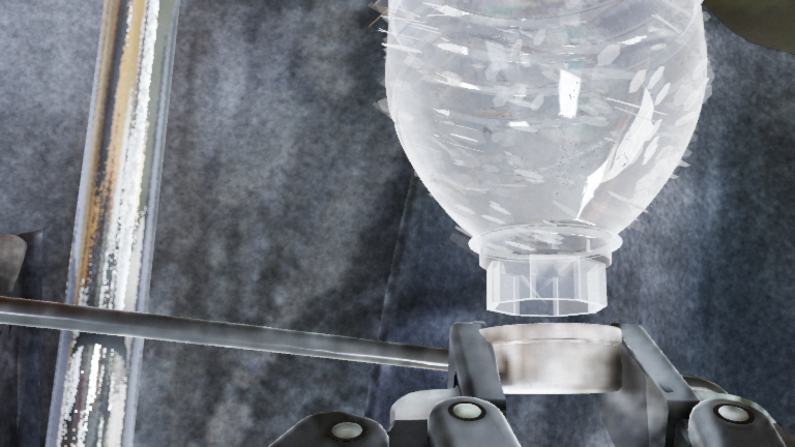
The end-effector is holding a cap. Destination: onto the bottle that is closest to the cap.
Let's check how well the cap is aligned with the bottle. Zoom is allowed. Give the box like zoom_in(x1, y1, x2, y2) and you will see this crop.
zoom_in(450, 200, 690, 440)
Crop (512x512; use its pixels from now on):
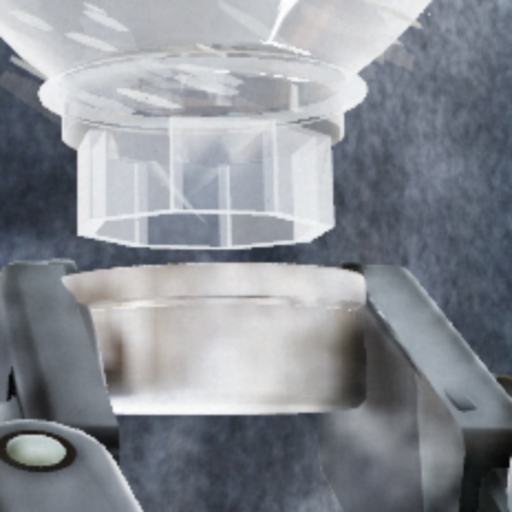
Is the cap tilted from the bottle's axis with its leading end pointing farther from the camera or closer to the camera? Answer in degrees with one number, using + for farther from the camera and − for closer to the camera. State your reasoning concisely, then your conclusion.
If it were straight, the cap would be seen about 82° from end-on
It's seen about 84° from end-on
Its tail end leans 84 - 82 = 2° farther from the camera, so its leading end points closer to the camera
Final answer: -2
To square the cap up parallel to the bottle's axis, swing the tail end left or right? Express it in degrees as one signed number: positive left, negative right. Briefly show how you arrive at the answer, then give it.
Leading end at (207, 280)
10 mm back along its center line: (211, 388)
If it were straight, that would be at (209, 388)
The difference has a component of 2.4 px right
At about 11.03 px/mm, that's 2.4 / 11.03 = 0.2 mm
Its tail end leans asin(0.2 / 10) = 1° that way, so its leading end points left
Final answer: 1
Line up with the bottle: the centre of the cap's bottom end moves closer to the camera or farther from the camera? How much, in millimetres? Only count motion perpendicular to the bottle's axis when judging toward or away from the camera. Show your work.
Leading end at (207, 280), bottle at (202, 230)
Gap along the axis ≈ 3.5 mm
Pushed straight on, it lands at (206, 242)
Its miss has a component of 11.9 px farther from the camera
Scale that way ≈ 1.69 px/mm
Offset = 11.9 / 1.69 = 7.0 mm
Final answer: 7.0 mm closer
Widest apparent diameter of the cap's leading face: 308 px
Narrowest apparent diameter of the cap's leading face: 32 px
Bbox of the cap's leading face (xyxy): [55, 262, 363, 294]
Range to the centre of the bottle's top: 15.9 cm
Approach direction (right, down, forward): [0.03, -0.97, 0.26]
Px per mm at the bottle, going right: 11.2
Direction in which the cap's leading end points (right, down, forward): [0.00, -0.97, 0.24]
